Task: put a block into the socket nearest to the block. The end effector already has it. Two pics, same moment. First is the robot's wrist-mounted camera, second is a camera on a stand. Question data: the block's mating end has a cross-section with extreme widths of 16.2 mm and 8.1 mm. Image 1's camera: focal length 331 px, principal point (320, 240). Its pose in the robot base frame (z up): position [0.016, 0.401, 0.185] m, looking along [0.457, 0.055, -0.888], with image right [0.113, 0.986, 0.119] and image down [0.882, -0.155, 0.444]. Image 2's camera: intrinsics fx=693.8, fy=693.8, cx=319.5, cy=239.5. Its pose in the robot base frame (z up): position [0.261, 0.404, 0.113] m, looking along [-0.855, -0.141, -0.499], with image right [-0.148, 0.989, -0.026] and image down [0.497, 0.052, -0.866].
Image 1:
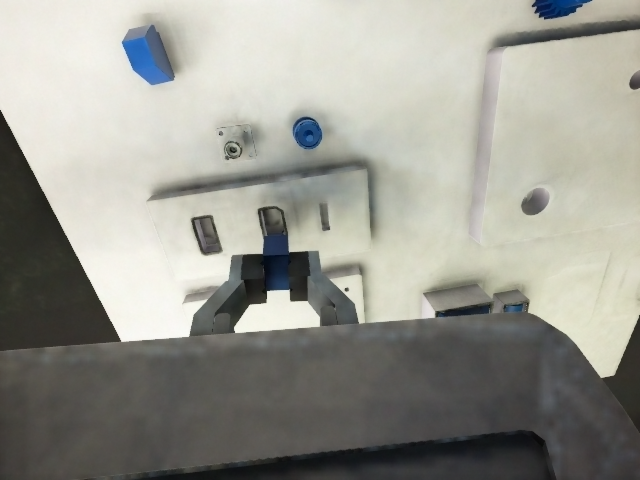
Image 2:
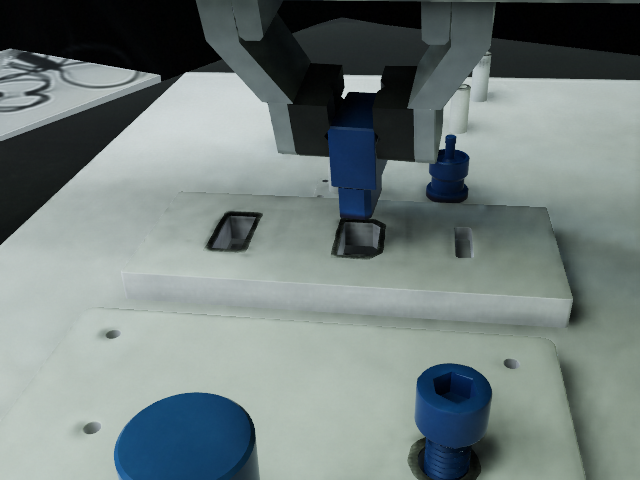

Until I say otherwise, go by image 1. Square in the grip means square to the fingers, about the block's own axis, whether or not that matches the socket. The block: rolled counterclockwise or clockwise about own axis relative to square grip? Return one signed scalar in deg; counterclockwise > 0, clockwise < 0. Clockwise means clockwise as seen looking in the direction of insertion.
-1
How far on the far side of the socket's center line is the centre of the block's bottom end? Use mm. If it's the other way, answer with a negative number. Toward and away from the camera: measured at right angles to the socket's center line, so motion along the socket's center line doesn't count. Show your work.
Image 1: leading end at (277, 246), socket at (273, 226)
Image 2: leading end at (362, 202), socket at (359, 237)
Let g be the gap along the axis, d the offset away from image 1's camera, and s the offset to the right in image 1
s ≈ 2.0 mm
In image 1 it looks 10.5 mm out along the axis: 0.41 g + 0.91 d - 0.01 s = 10.5
In image 2 it looks 9.4 mm out along the axis: 0.87 g - 0.48 d - 0.13 s = 9.4
Solving: g = 14.0 mm, d = 5.3 mm
Final answer: 5.3
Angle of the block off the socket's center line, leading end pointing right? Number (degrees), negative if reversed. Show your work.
Leading end at (277, 246)
20 mm back along its center line: (277, 269)
If it were straight, that would be at (277, 265)
The difference has a component of 0.3 px left
At about 2.13 px/mm, that's 0.3 / 2.13 = 0.1 mm
Its tail end leans asin(0.1 / 20) = 0° that way
Final answer: 0
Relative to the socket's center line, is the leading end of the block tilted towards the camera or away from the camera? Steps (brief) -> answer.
If it were straight, the block would be seen about 27° from end-on
It's seen about 34° from end-on
Its tail end leans 34 - 27 = 7° away from the camera, so its leading end points towards the camera
Final answer: towards
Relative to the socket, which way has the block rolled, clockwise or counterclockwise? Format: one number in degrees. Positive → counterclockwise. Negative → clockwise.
-7
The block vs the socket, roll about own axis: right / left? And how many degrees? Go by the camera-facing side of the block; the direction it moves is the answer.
7° right
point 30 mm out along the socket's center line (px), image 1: (273, 251)
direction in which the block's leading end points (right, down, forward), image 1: [-0.11, -0.54, 0.83]
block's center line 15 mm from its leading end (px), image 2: (360, 152)
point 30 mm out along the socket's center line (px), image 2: (360, 138)
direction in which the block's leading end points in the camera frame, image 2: [0.07, 0.81, 0.59]
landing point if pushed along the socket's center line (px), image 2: (361, 247)
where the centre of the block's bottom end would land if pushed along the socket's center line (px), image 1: (277, 234)
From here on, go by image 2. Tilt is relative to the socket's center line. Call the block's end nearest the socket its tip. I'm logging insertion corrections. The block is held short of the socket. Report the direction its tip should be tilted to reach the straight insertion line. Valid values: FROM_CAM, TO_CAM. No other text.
TO_CAM
